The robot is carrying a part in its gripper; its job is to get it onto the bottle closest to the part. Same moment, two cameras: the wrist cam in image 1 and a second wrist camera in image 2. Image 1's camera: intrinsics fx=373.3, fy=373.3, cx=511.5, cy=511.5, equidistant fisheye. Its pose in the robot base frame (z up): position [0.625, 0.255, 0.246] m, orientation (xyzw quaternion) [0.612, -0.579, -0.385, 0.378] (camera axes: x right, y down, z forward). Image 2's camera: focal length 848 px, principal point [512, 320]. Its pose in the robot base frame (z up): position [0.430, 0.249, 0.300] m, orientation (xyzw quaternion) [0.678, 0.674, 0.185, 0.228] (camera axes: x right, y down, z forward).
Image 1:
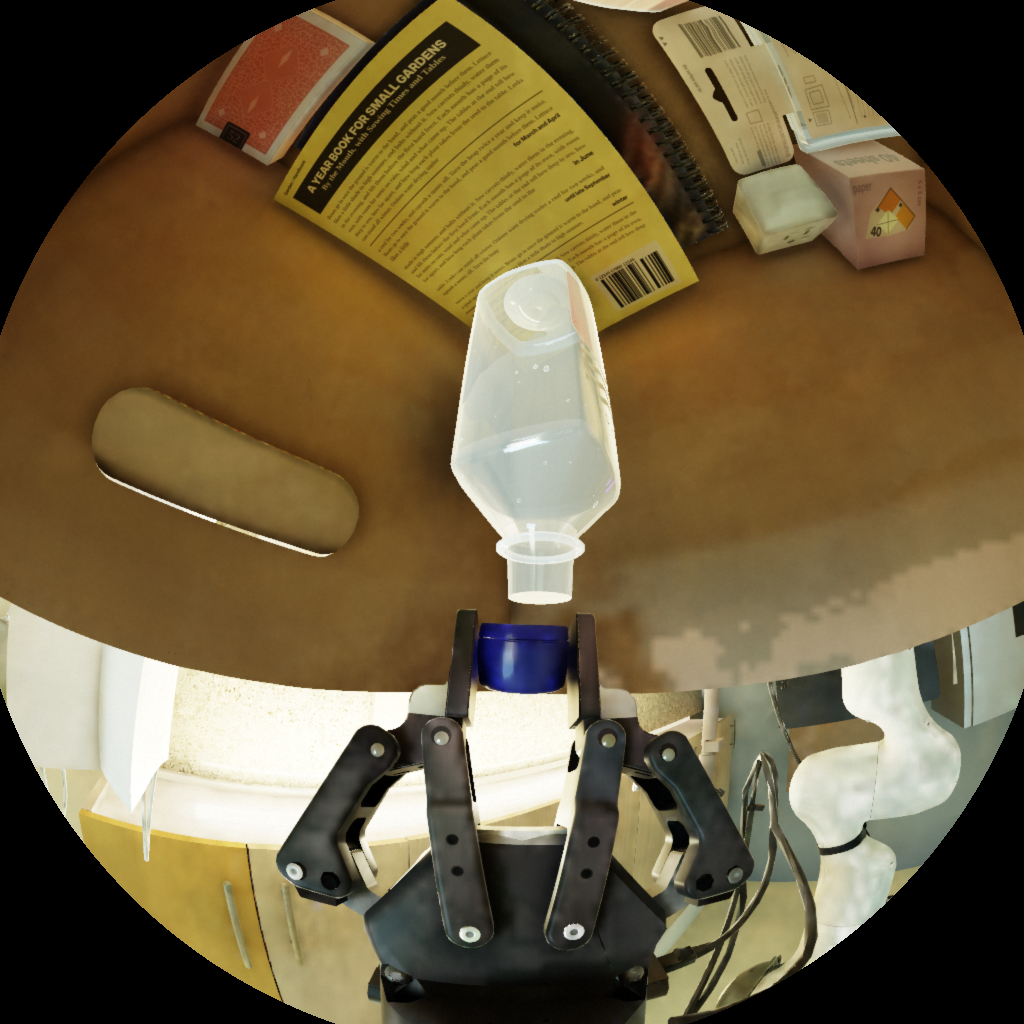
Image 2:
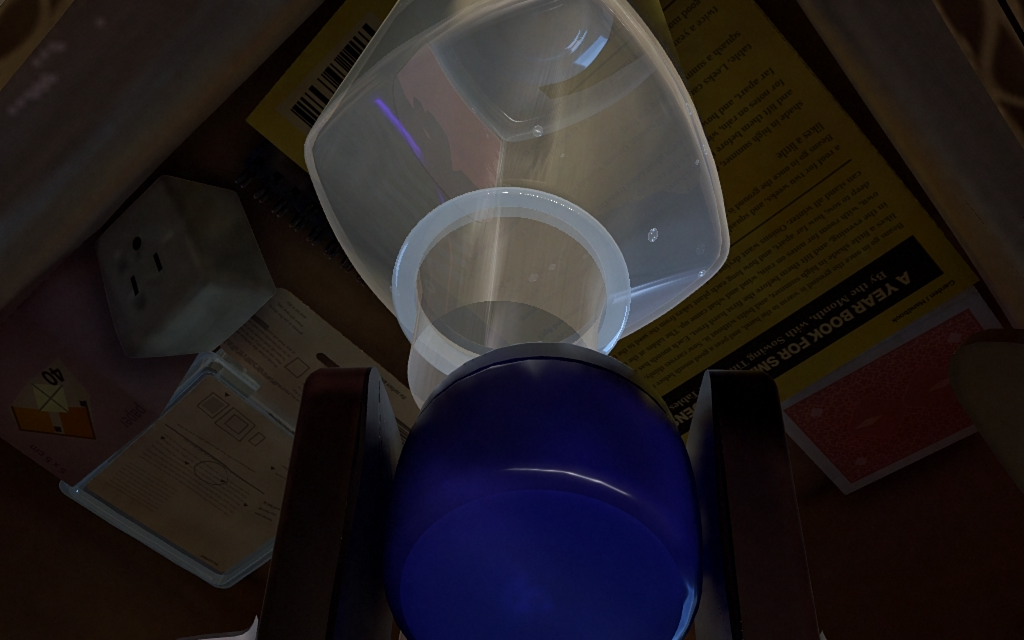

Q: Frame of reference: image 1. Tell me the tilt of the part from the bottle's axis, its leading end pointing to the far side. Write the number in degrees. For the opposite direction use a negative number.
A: -7

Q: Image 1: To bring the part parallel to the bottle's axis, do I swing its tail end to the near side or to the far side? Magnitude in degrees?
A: Near side, 7°

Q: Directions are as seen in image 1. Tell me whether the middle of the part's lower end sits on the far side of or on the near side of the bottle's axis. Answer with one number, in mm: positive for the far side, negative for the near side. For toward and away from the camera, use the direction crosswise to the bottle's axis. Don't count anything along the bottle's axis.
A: -3.0

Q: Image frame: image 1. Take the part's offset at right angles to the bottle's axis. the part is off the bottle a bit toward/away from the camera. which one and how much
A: toward, 3.0 mm

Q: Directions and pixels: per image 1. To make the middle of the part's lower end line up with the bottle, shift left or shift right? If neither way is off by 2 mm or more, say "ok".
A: Right
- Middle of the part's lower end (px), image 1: [524, 624]
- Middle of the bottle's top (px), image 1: [539, 598]
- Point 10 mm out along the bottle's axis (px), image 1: [539, 626]
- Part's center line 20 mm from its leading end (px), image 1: [521, 681]
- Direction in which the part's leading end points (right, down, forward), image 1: [0.04, -0.95, 0.30]
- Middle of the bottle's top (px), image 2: [501, 380]
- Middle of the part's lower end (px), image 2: [545, 455]
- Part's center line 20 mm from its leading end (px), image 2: [541, 585]
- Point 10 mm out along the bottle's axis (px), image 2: [495, 436]
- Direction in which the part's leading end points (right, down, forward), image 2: [0.05, -0.45, 0.89]
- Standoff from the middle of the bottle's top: 10.1 mm
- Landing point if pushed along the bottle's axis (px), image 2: [547, 398]
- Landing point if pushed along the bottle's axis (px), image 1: [524, 596]

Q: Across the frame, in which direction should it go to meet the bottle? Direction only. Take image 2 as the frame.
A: left
